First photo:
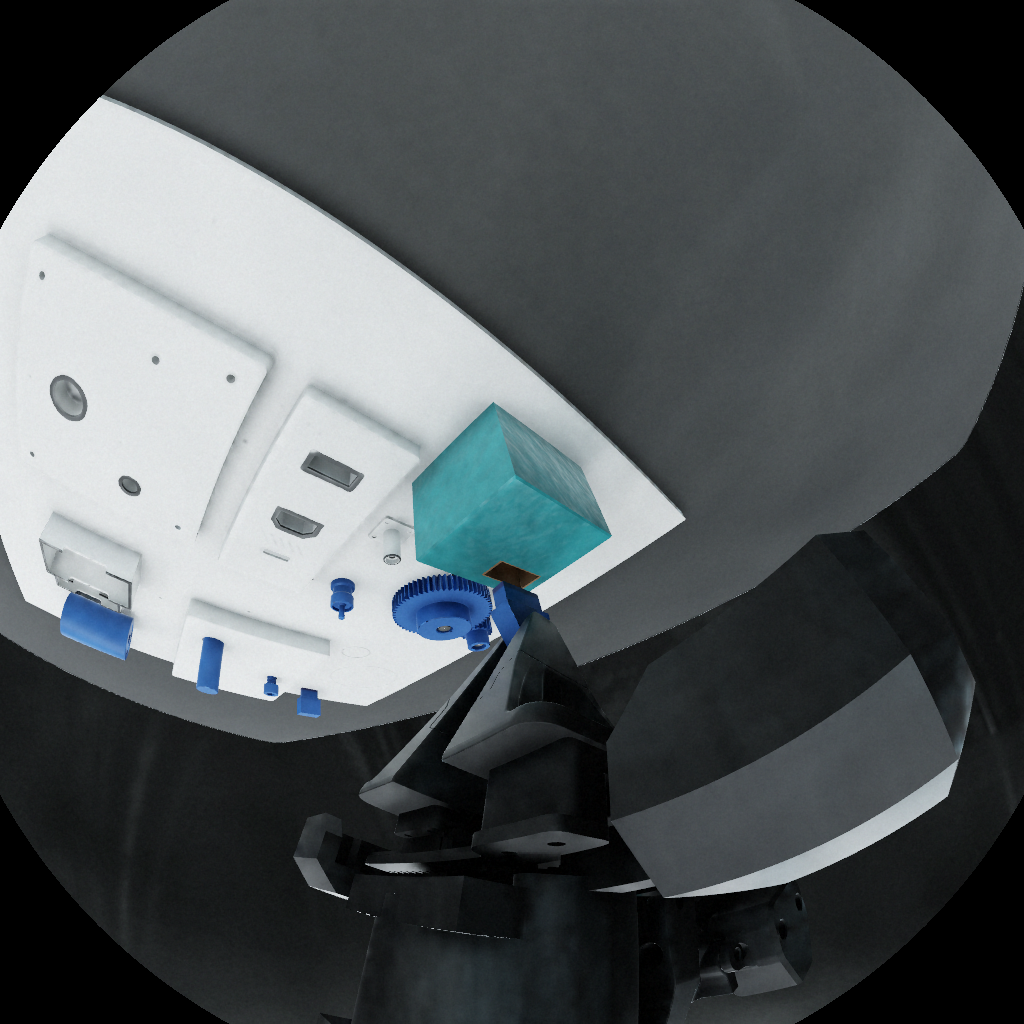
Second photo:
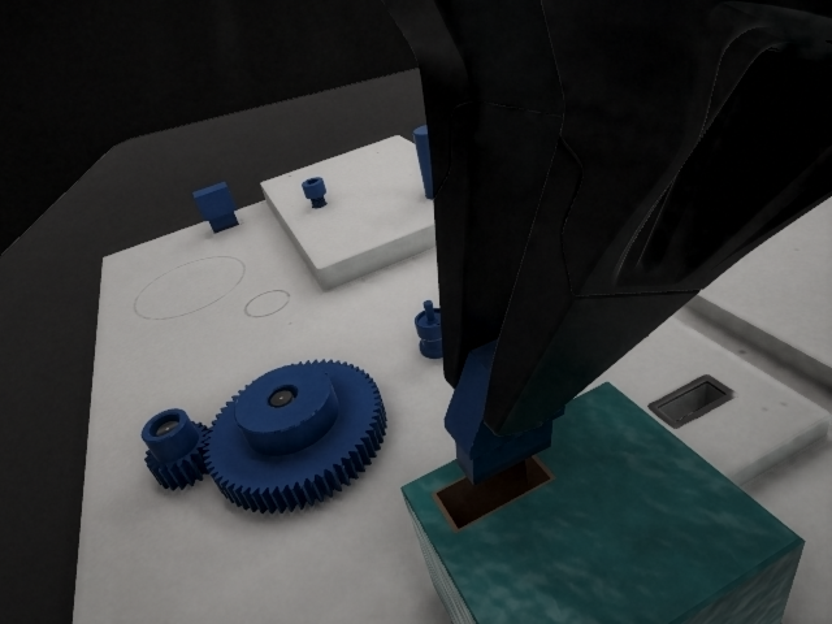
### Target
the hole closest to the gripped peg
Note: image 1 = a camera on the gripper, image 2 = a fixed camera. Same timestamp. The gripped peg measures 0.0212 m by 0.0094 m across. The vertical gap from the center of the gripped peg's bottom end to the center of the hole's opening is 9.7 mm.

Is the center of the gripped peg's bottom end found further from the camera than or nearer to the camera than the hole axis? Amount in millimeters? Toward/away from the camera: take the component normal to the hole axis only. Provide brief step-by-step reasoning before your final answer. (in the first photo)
The first photo: leading end at [515, 592], hole at [512, 575]
The second photo: leading end at [504, 454], hole at [492, 485]
Let g be the gap along the axis, d the offset away from the first photo's camera, and s the offset to the right in the first photo
s ≈ -0.4 mm
In the first photo it looks 6.5 mm out along the axis: 0.86 g + 0.52 d = 6.5
In the second photo it looks 3.5 mm across the axis (right is positive): -0.96 d - 0.27 s = 3.5
Solving: g = 9.7 mm, d = -3.5 mm
Final answer: nearer, 3.5 mm
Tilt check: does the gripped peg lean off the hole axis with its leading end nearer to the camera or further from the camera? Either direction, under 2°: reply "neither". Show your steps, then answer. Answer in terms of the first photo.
Leading end at [515, 592]
10 mm back along its center line: [520, 613]
If it were straight, that would be at [520, 615]
The difference has a component of 1.4 px nearer to the camera
At about 1.14 px/mm, that's 1.4 / 1.14 = 1.2 mm
Its back end leans asin(1.2 / 10) = 7° that way, so its leading end points further from the camera
Final answer: further
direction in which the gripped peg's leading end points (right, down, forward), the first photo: [-0.18, -0.66, 0.73]
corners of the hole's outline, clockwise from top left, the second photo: [435, 493], [523, 447], [550, 478], [458, 529]
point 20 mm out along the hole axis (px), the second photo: [479, 419]
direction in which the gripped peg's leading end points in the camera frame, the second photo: [0.08, 0.80, 0.59]
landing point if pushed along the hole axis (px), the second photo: [509, 485]
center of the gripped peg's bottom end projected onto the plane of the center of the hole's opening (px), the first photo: [510, 571]
